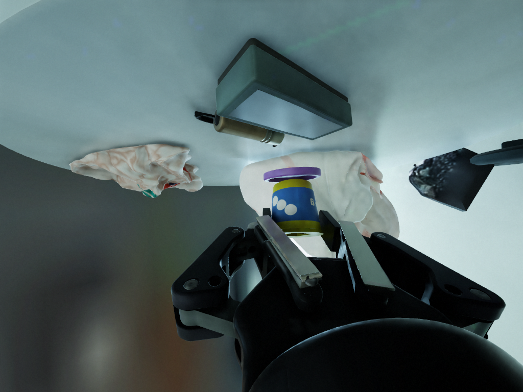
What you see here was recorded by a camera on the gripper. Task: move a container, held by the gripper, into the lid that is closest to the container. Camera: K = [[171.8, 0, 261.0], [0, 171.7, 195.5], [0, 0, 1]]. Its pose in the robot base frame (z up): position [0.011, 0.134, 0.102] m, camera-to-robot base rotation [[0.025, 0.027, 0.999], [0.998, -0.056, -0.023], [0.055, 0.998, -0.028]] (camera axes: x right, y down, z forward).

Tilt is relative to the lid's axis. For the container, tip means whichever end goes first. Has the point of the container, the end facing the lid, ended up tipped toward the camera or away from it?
Away from it

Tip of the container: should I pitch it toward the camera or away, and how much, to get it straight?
Toward, 18°

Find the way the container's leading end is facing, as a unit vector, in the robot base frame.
[0.30, 0.04, -0.95]

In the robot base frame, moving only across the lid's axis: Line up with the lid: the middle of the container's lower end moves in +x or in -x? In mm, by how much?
Can't tell exactly from this view: probably between 22.0 mm -x and 2.0 mm -x. I'd look again from closer, or from another side.

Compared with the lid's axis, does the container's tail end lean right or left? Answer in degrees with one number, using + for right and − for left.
1

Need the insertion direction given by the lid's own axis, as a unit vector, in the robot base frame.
[0.00, 0.00, -1.00]

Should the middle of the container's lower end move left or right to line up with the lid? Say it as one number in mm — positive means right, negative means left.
0.0

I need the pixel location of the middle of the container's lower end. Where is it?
(292, 186)

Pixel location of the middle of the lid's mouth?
(291, 179)

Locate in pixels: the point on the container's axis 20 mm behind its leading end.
(293, 206)

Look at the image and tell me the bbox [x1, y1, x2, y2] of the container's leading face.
[272, 178, 312, 193]

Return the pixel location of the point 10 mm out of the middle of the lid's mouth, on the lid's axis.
(292, 189)

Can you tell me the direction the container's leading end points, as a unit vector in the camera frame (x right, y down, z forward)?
[-0.01, -0.94, 0.33]

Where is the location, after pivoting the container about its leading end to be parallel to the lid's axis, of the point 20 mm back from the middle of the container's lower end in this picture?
(293, 206)

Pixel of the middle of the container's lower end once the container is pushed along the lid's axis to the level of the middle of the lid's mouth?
(291, 180)
